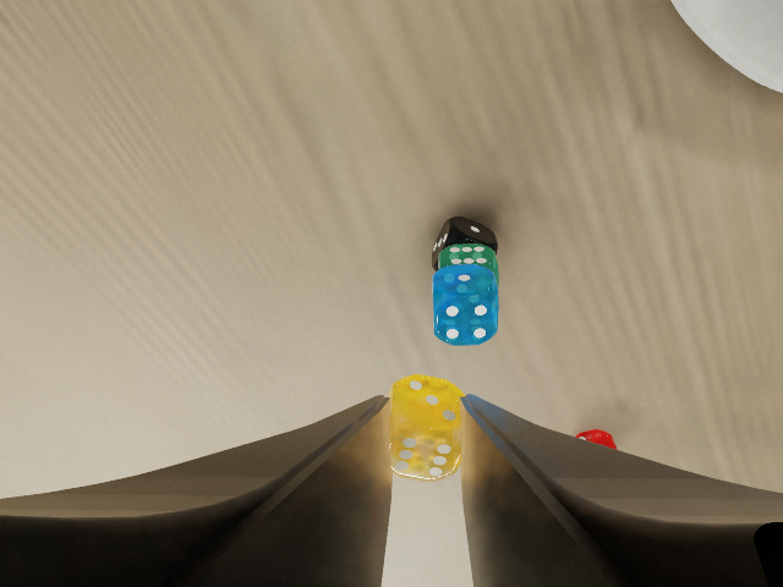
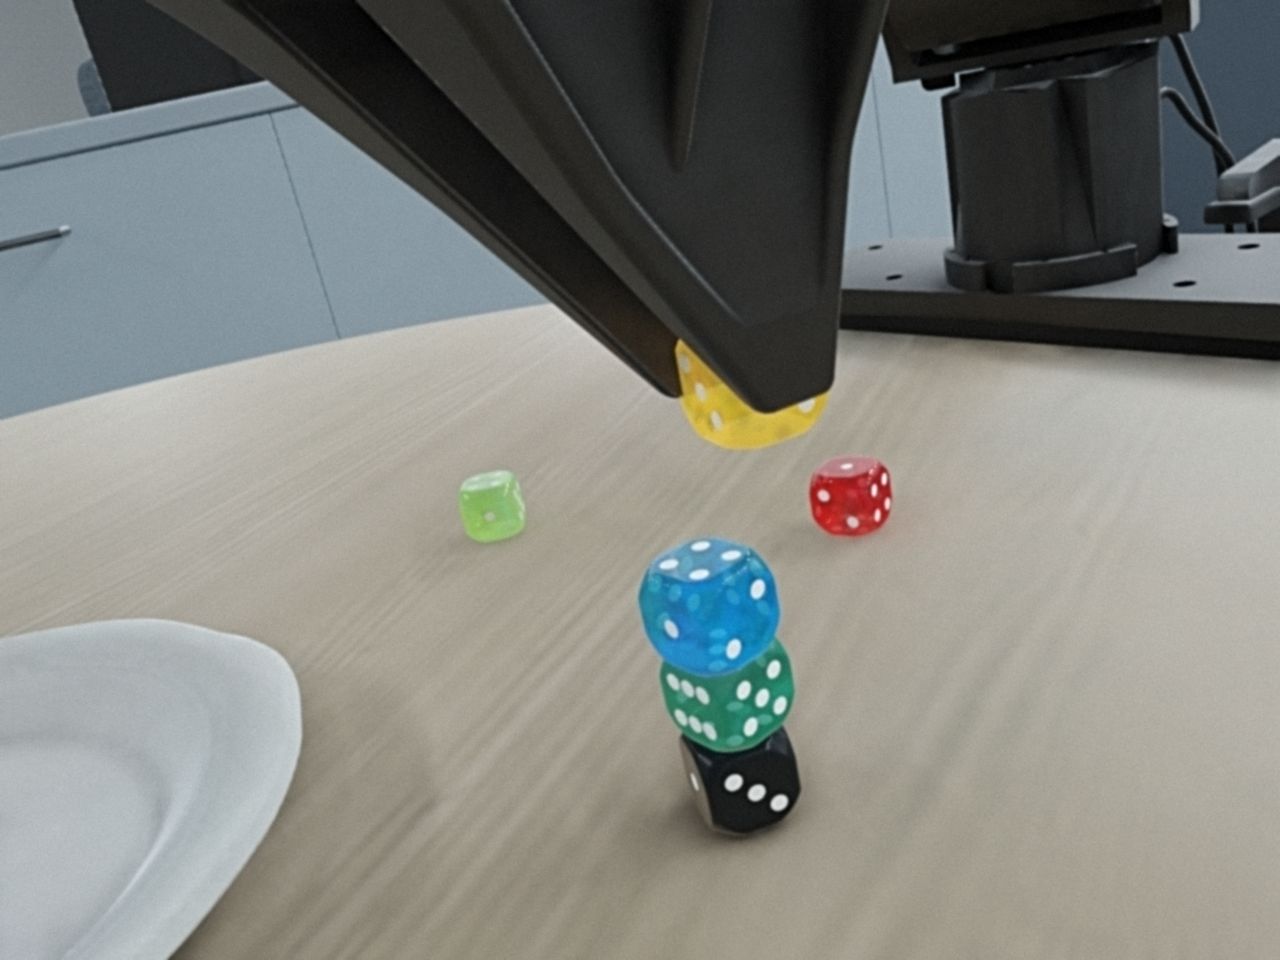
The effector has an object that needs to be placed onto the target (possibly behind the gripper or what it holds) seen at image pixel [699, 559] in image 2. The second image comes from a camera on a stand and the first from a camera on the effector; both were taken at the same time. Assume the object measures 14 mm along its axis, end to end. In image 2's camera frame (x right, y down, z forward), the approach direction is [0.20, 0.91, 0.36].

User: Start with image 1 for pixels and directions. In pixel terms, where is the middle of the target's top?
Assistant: (466, 322)
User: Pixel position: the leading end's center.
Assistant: (423, 400)
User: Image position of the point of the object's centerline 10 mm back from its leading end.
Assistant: (422, 439)
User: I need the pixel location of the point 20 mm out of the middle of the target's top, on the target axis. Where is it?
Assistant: (475, 385)
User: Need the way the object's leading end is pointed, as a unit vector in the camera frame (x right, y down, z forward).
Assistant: [0.05, -0.54, 0.84]
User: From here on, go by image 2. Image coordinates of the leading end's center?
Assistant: (758, 429)
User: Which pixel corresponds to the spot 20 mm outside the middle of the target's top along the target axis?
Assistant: (671, 419)
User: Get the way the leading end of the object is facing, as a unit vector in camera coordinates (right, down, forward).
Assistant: [0.18, 0.91, 0.36]
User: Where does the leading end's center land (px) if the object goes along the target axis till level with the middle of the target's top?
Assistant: (780, 557)
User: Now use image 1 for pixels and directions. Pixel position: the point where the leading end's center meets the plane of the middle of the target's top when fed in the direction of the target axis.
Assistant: (422, 343)
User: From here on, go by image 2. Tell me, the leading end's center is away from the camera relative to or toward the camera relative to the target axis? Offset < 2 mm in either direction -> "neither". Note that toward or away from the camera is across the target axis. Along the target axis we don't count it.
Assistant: Toward
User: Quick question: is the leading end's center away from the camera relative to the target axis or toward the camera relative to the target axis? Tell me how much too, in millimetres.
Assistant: Toward, 3.8 mm
